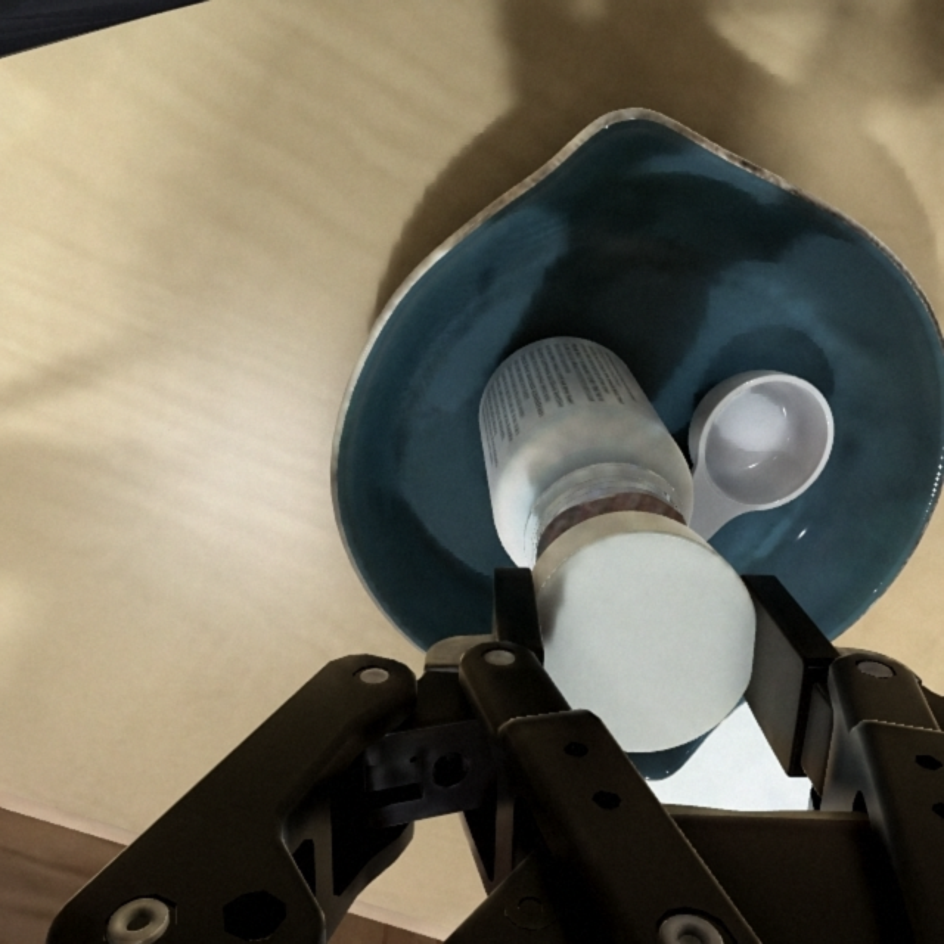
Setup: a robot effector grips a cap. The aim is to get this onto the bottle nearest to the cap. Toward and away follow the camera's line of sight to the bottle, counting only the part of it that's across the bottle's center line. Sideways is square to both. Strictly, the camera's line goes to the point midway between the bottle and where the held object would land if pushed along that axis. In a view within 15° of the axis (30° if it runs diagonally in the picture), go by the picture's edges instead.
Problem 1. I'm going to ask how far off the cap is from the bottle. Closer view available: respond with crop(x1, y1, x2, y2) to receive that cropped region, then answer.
crop(430, 380, 790, 740)
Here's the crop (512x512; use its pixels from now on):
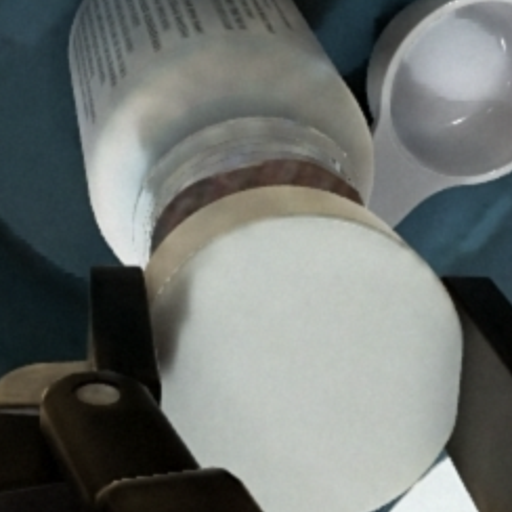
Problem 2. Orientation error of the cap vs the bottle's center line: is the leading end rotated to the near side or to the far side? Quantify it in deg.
18.9 deg to the far side
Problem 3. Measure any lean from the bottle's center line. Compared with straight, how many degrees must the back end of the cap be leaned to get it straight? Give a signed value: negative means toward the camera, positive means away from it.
+18.9°
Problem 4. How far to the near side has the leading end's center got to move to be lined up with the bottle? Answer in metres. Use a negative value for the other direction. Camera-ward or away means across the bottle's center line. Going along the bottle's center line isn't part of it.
0.001
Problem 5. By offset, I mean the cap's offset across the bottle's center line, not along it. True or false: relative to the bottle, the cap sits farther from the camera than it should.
True
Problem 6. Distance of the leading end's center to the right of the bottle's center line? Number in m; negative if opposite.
-0.002
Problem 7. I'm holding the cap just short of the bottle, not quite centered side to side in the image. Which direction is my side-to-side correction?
Rightward.
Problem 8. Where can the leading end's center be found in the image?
(279, 333)
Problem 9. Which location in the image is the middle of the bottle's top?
(265, 260)
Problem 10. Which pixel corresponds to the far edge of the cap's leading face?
(331, 467)
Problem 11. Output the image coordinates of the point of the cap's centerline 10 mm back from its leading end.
(291, 357)
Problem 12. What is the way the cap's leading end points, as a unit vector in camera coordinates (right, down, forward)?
[0.02, -0.15, 0.99]
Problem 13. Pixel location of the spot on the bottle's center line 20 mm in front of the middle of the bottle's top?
(294, 339)
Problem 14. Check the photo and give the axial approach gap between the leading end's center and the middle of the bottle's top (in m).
0.017
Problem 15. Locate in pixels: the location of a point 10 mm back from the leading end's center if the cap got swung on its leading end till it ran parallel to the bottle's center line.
(295, 378)
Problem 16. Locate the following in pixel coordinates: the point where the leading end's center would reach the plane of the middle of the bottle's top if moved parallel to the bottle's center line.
(255, 267)
